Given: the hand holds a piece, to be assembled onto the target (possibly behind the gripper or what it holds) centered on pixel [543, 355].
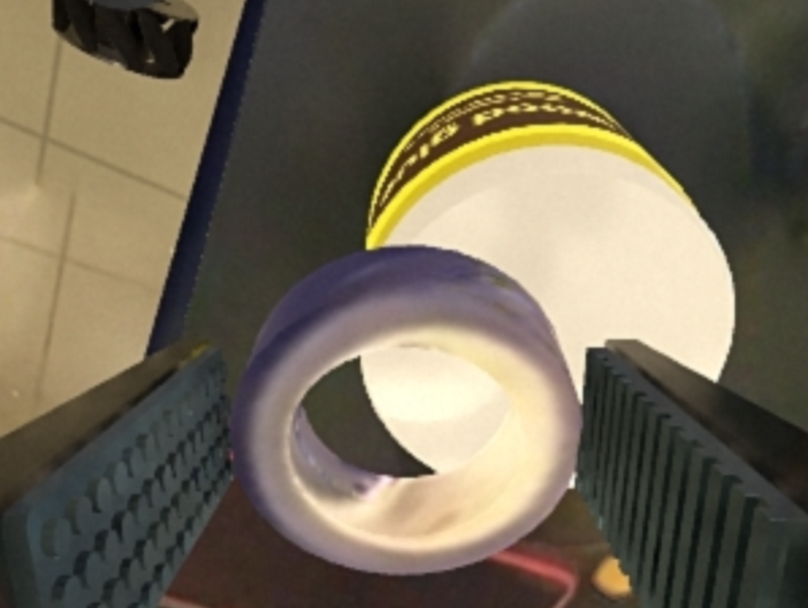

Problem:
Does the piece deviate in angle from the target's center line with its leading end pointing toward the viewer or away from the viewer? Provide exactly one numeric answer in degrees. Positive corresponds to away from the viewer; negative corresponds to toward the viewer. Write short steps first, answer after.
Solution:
If it were straight, the piece would be seen about 32° from end-on
It's seen about 32° from end-on
Its tail end leans 32 - 32 = 0°
Answer: 0

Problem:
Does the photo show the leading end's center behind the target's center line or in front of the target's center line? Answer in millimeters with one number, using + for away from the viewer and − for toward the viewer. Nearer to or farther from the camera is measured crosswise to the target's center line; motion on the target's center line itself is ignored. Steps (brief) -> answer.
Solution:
Leading end at x=405, y=394, target at x=543, y=355
Gap along the axis ≈ 25.3 mm
Pushed straight on, it lands at x=405, y=328
Its miss has a component of 50.0 px toward the viewer
Scale that way ≈ 4.35 px/mm
Offset = 50.0 / 4.35 = 11.5 mm
Answer: -11.5

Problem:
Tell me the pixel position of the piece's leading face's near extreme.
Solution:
x=371, y=245

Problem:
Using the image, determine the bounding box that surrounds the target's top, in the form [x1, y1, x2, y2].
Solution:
[361, 167, 735, 495]

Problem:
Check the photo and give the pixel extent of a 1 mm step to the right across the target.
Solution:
5.0

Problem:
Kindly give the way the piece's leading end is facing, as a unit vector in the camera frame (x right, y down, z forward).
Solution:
[0.03, -0.58, 0.82]

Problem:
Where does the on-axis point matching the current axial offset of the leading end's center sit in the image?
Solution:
x=564, y=424
